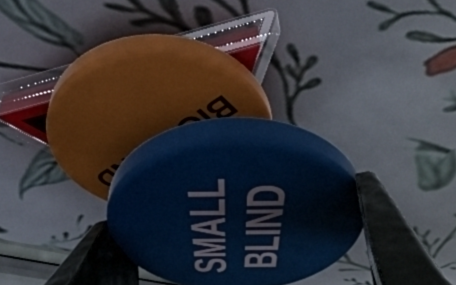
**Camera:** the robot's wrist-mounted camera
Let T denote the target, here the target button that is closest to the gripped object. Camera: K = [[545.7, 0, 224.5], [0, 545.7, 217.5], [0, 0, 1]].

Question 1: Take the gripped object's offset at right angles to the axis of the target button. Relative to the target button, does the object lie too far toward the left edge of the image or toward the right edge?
It lies too far toward the right edge.
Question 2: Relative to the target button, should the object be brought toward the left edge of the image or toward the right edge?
It should be brought toward the left edge.
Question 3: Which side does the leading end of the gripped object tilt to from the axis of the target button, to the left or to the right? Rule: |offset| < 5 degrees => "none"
none
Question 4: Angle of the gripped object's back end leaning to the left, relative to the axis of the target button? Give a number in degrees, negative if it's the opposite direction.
+2
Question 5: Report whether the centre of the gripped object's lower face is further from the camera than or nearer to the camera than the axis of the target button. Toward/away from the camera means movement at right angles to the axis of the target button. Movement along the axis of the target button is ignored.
Nearer
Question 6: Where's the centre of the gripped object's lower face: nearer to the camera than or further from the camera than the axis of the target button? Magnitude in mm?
Nearer, 1 mm
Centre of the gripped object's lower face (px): (235, 206)
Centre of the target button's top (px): (161, 146)
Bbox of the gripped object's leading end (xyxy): [109, 114, 361, 270]
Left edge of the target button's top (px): (47, 146)
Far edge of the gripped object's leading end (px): (230, 270)
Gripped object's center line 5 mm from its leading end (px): (235, 227)
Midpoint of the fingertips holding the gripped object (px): (235, 217)
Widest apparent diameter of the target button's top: 228 px
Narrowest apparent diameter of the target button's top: 163 px
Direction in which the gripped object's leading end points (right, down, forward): [0.00, -0.81, 0.59]
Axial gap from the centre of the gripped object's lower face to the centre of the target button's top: 18 mm
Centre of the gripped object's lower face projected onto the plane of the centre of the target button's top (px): (231, 140)
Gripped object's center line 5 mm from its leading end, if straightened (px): (236, 227)
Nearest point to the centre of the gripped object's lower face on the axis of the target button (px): (159, 212)
